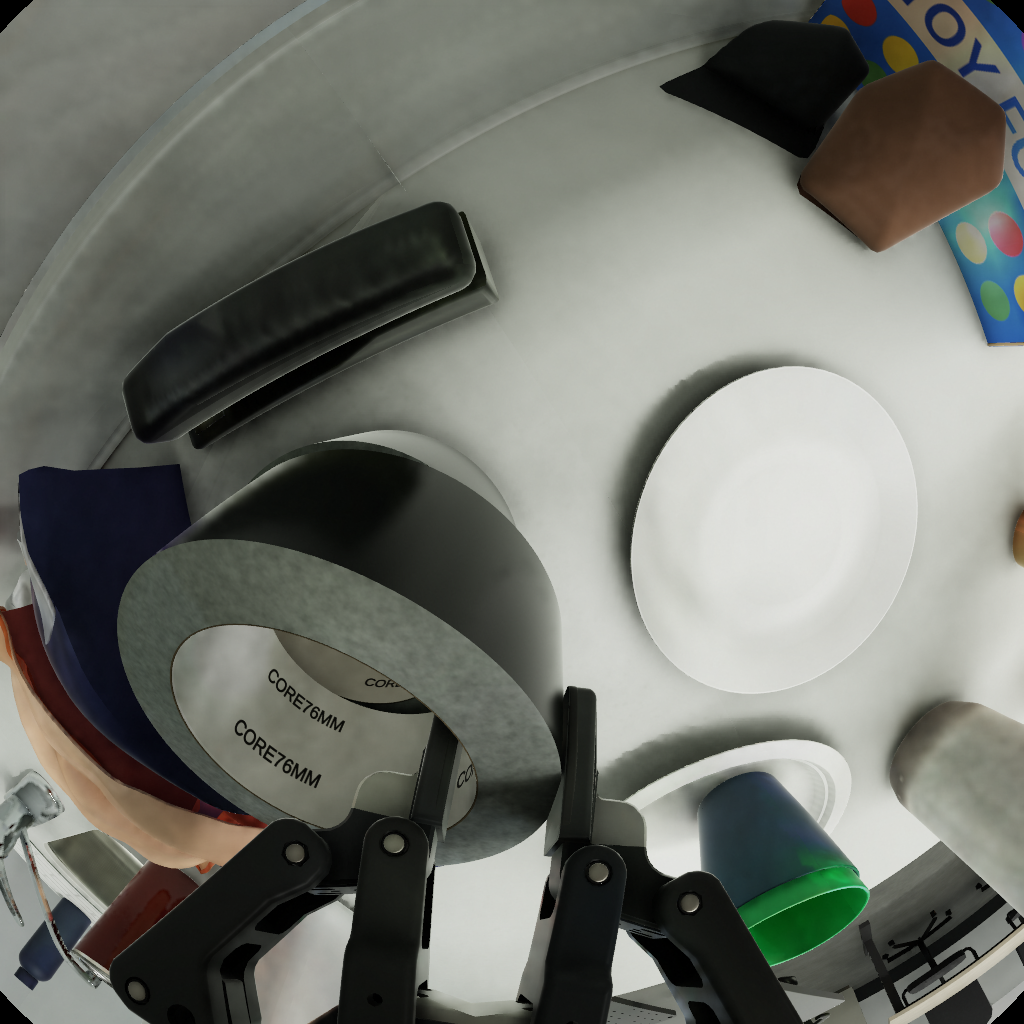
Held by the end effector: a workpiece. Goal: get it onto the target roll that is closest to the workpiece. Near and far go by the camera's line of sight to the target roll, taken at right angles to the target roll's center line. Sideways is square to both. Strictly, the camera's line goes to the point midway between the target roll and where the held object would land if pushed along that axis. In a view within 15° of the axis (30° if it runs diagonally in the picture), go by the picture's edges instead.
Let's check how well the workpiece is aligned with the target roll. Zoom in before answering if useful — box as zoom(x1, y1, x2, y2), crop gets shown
zoom(130, 320, 730, 920)
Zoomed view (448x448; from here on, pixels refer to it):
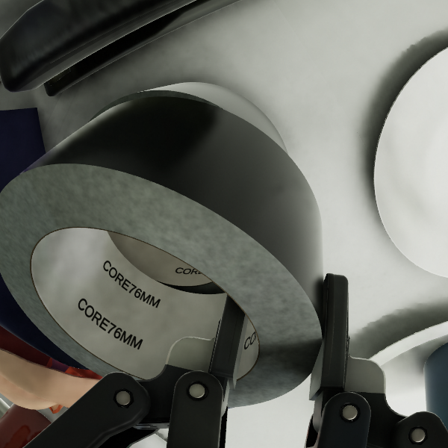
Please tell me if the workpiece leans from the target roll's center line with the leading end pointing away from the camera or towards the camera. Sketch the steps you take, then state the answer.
If it were straight, the workpiece would be seen about 33° from end-on
It's seen about 43° from end-on
Its rear end leans 43 - 33 = 10° away from the camera, so its leading end points towards the camera
So: towards
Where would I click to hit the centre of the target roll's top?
[166, 214]
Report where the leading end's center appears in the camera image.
[182, 230]
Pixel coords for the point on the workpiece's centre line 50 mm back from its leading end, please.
[136, 324]
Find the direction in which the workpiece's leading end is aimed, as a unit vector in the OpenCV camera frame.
[0.08, -0.41, 0.91]
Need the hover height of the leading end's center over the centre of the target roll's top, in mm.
10.8 mm
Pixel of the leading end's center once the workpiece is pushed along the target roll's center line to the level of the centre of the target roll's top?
[189, 219]
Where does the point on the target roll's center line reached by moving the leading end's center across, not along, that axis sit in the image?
[157, 224]
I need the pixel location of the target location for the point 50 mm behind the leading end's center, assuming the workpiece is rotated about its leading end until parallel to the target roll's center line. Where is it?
[133, 303]
